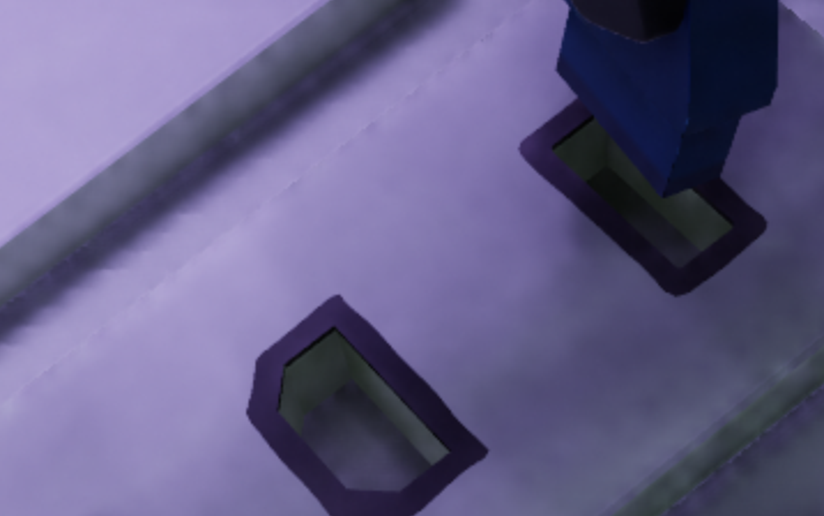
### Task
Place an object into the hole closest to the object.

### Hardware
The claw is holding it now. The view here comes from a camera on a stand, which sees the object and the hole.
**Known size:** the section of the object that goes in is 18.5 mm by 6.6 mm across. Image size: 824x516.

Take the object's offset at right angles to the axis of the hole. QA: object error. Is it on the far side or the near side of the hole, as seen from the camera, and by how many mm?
Far side, 0.9 mm

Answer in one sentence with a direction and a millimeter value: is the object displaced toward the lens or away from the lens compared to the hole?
It is displaced 0.9 mm away from the lens.

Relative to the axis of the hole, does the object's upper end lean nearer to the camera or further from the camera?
further

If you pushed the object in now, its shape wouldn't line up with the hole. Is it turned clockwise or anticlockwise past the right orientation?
It's turned clockwise past it.

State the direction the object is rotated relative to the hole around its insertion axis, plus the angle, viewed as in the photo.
clockwise, 8.7°

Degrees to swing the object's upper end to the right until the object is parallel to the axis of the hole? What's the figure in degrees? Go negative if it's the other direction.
-12.5

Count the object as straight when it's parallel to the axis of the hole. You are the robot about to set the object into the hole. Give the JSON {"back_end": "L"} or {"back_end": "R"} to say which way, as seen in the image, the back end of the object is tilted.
{"back_end": "R"}
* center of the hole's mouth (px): (640, 185)
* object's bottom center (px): (636, 122)
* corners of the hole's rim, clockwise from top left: (547, 148), (604, 104), (737, 224), (679, 270)
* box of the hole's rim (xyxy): [547, 104, 737, 270]
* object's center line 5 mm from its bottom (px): (647, 82)
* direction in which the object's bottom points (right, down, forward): [-0.05, 0.53, 0.84]
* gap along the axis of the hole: 9.5 mm
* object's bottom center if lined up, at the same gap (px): (640, 130)
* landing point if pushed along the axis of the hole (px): (637, 177)
